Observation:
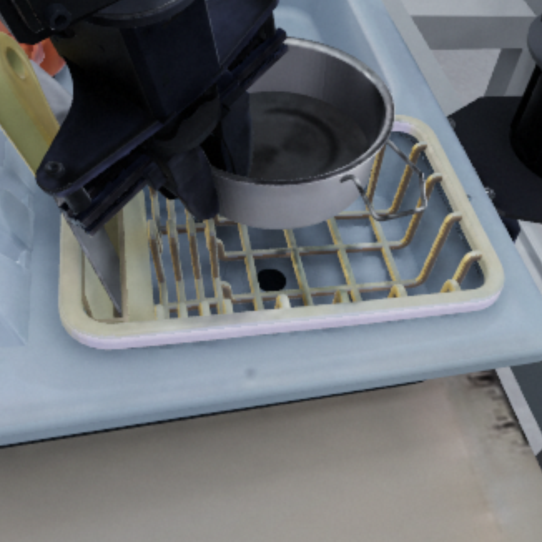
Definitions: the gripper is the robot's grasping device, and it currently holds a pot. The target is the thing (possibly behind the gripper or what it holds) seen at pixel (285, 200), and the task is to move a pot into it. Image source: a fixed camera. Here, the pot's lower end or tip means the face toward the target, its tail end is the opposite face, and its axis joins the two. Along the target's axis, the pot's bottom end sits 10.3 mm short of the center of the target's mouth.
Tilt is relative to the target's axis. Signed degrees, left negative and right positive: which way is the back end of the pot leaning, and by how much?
-6°

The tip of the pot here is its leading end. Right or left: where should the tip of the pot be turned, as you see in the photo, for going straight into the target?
left

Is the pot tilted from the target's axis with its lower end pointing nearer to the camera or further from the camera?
further

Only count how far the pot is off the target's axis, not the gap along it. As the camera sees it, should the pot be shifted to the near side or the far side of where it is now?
the near side

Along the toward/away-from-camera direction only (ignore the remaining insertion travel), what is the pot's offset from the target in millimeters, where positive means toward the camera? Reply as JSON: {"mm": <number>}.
{"mm": -12.5}

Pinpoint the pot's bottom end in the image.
(278, 163)

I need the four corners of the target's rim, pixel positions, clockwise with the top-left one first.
(79, 118), (417, 118), (501, 287), (79, 328)

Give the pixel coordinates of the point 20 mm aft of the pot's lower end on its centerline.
(277, 129)

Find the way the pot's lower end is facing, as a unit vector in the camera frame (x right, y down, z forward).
[-0.10, 0.61, 0.78]

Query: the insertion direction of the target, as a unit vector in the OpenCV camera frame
[-0.21, 0.64, 0.74]

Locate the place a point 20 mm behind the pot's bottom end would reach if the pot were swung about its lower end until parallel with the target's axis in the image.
(282, 128)

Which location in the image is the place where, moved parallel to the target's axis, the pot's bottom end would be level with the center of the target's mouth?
(275, 180)
